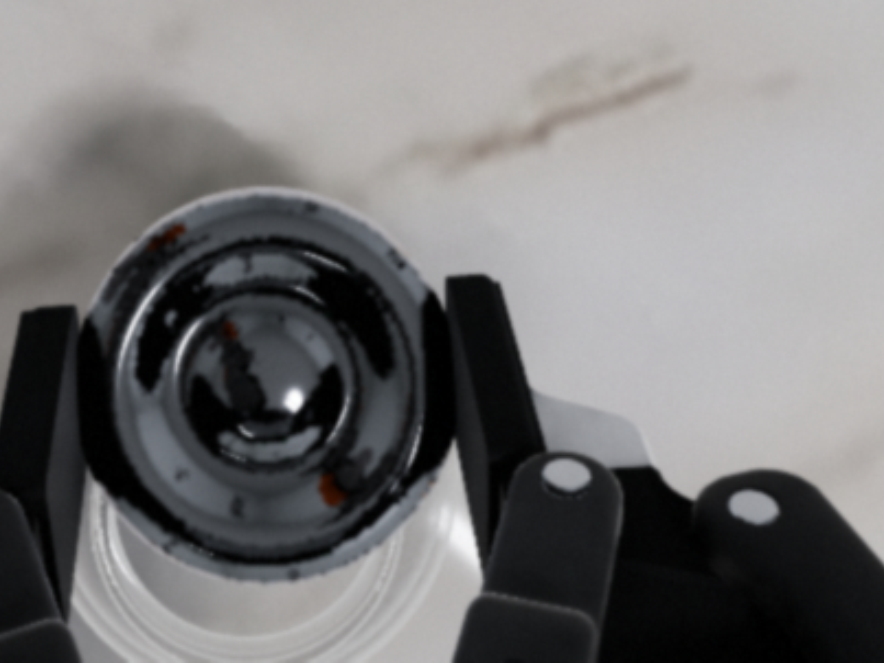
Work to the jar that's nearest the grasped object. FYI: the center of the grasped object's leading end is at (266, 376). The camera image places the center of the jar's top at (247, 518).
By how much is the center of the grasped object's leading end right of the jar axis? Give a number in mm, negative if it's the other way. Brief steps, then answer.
Leading end at (266, 376), jar at (247, 518)
Gap along the axis ≈ 23.5 mm
Pushed straight on, it lands at (264, 361)
Its miss has a component of 16.9 px right
Scale that way ≈ 6.49 px/mm
Offset = 16.9 / 6.49 = 2.6 mm
Answer: 2.6
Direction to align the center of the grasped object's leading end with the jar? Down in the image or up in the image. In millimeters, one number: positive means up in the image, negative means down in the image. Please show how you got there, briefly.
Leading end at (266, 376), jar at (247, 518)
Gap along the axis ≈ 23.5 mm
Pushed straight on, it lands at (264, 361)
Its miss has a component of 157.7 px up in the image
Scale that way ≈ 6.66 px/mm
Offset = 157.7 / 6.66 = 23.7 mm
Answer: -23.7
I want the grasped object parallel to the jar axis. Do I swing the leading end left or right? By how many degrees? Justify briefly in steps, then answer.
Leading end at (266, 376)
10 mm back along its center line: (266, 383)
If it were straight, that would be at (267, 384)
The difference has a component of 0.9 px left
At about 7.49 px/mm, that's 0.9 / 7.49 = 0.1 mm
Its back end leans asin(0.1 / 10) = 1° that way, so its leading end points right
Answer: Left, 1°
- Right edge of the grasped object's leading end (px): (454, 376)
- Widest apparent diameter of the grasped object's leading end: 386 px
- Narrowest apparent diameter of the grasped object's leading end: 375 px
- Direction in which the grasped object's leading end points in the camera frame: [0.00, 0.13, 0.99]
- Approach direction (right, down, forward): [-0.01, 0.12, 0.99]
